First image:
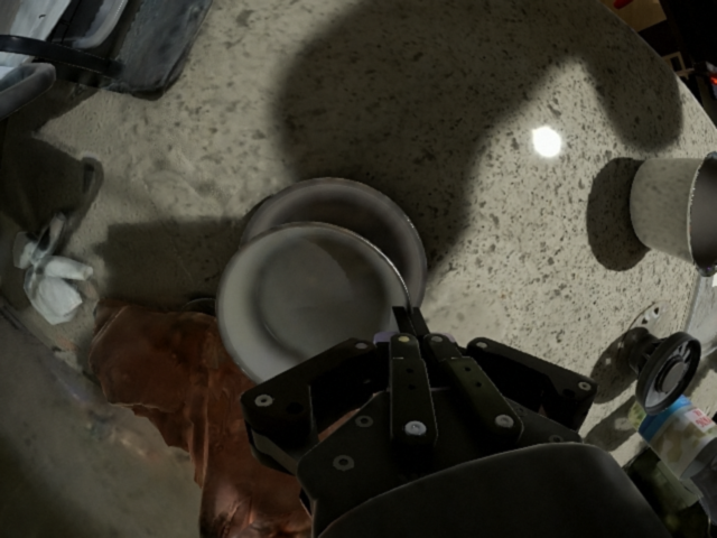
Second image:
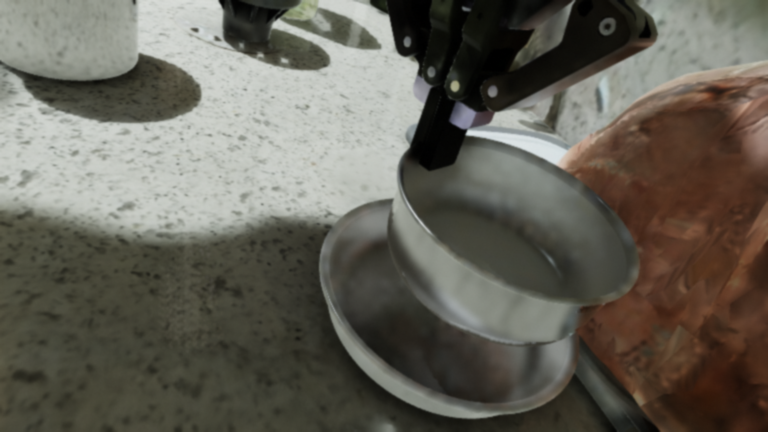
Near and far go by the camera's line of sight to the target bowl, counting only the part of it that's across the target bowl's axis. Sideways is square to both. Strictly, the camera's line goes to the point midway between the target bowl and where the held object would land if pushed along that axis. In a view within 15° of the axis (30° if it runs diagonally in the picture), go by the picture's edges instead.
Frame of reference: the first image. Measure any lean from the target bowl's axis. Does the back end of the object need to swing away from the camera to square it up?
Yes
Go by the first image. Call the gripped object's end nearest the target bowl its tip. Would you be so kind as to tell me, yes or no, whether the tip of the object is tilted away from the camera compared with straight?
Yes
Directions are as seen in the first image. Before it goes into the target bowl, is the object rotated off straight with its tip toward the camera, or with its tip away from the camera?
It's rotated with its tip away from the camera.
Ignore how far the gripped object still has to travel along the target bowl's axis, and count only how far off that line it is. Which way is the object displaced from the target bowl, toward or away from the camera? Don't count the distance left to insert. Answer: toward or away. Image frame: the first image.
away
